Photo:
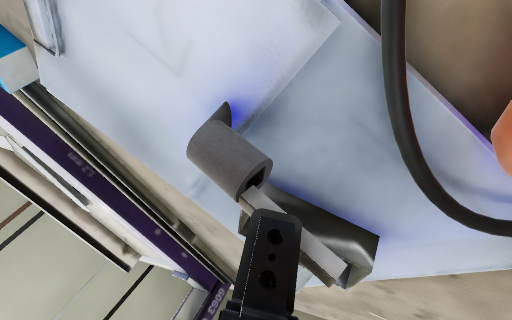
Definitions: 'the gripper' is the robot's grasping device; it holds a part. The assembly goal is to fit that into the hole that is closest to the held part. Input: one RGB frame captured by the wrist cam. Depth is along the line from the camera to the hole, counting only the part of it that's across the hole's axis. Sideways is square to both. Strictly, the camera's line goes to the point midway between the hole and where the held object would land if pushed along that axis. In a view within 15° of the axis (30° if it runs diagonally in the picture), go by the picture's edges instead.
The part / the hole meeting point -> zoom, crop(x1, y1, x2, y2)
crop(200, 160, 300, 260)
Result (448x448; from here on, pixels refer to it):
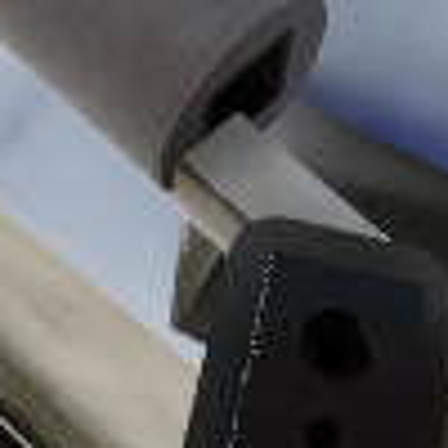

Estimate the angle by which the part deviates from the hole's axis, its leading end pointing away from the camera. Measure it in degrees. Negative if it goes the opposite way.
0

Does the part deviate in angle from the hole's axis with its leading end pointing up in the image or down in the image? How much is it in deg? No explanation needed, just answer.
up, 1 degree

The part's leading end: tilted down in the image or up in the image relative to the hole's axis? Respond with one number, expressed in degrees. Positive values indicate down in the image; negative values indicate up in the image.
-1

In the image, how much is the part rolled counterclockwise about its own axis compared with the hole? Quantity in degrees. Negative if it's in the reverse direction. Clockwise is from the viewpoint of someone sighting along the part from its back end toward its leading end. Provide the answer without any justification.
0
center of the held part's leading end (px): [206, 159]
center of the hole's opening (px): [246, 96]
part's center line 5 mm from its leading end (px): [239, 188]
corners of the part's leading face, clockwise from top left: [174, 165], [241, 108], [236, 154], [173, 209]
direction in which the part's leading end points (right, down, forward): [-0.72, -0.58, 0.38]
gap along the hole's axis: 0.4 mm
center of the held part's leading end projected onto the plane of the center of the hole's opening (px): [204, 157]
